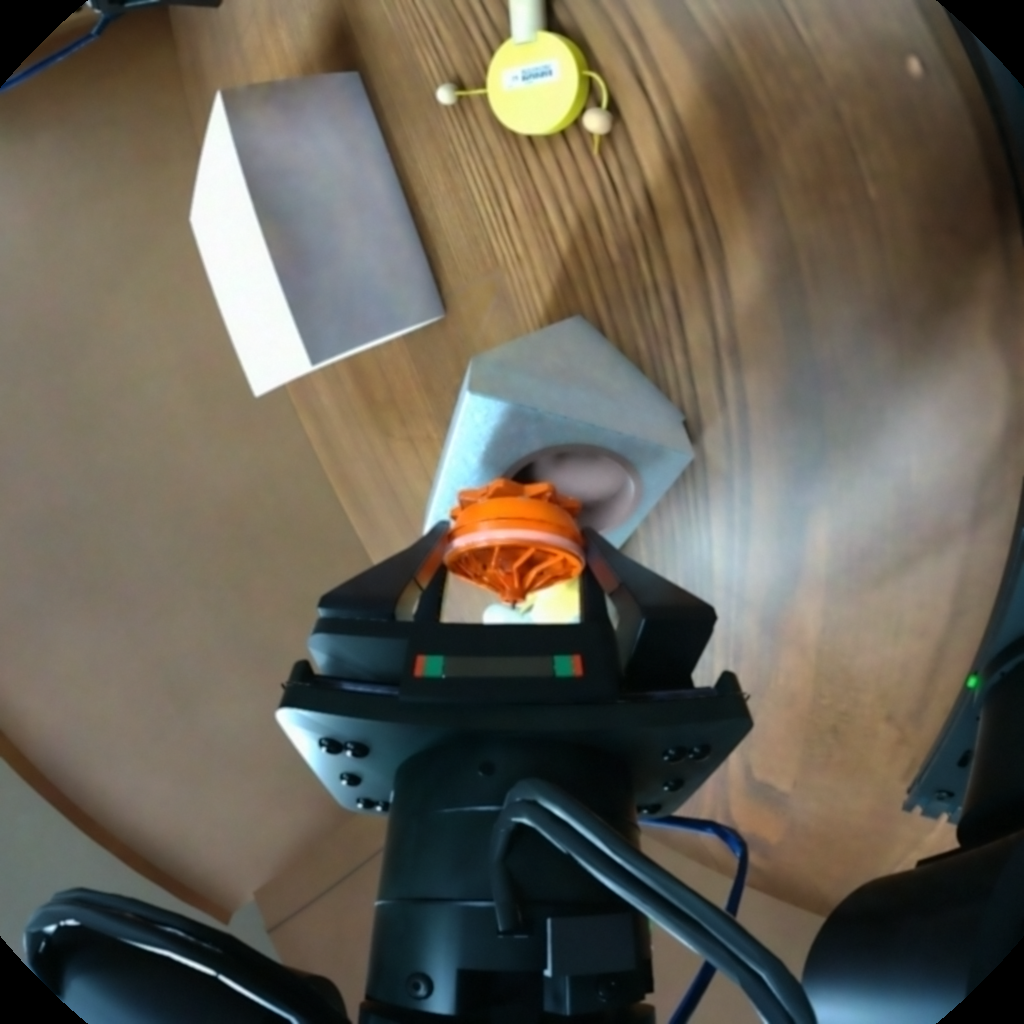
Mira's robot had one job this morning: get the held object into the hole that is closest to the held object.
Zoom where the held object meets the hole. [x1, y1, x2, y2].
[390, 350, 800, 760]
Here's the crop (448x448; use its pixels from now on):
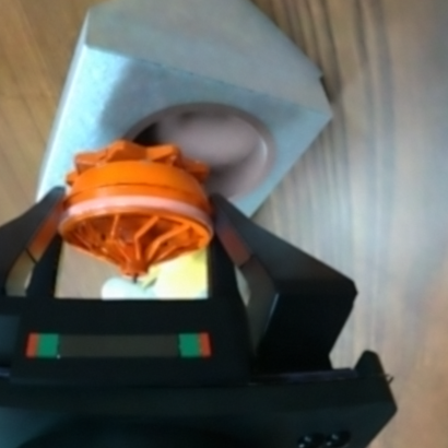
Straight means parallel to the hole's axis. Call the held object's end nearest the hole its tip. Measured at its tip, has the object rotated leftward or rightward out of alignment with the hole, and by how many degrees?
Rightward, 2.8°
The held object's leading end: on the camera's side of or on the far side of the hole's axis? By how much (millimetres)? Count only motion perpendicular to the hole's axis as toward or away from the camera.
12.4 mm to the camera's side
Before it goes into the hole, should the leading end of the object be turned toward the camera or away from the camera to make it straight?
away
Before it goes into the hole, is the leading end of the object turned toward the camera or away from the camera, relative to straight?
toward
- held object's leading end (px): (137, 175)
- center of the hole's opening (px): (196, 163)
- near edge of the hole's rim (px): (196, 111)
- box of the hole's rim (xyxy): [124, 111, 266, 205]
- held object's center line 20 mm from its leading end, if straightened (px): (137, 222)
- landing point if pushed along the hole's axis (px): (137, 145)
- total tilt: 13.8°
